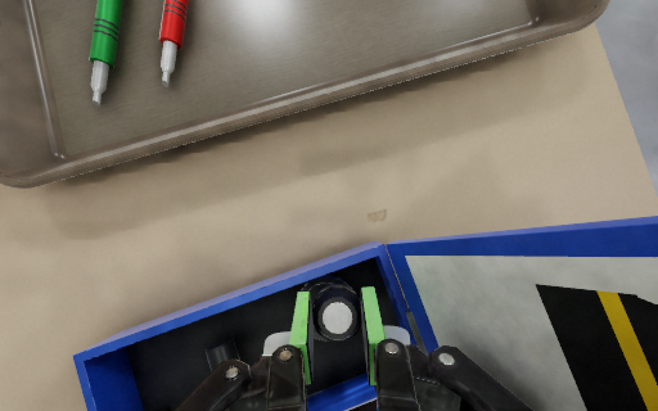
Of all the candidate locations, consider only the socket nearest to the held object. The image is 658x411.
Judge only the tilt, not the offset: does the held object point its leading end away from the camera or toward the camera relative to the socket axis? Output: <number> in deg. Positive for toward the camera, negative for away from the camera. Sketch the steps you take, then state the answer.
If it were straight, the held object would be seen about 17° from end-on
It's seen about 11° from end-on
Its tail end leans 17 - 11 = 6° toward the camera, so its leading end points away from the camera
Answer: -6
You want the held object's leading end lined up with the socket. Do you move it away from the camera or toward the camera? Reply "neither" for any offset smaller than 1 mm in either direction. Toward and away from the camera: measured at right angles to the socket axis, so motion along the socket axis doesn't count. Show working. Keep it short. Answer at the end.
Leading end at [337, 308], socket at [326, 308]
Gap along the axis ≈ 5.4 mm
Pushed straight in, it lands at [337, 305]
Its miss has a component of 4.3 px toward the camera
Scale that way ≈ 1.67 px/mm
Offset = 4.3 / 1.67 = 2.6 mm
Answer: away
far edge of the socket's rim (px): [324, 335]
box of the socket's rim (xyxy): [301, 282, 352, 335]
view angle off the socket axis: 17°
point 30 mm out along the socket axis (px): [324, 327]
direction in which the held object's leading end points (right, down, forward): [0.03, 0.17, 0.98]
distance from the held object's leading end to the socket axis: 7.0 mm
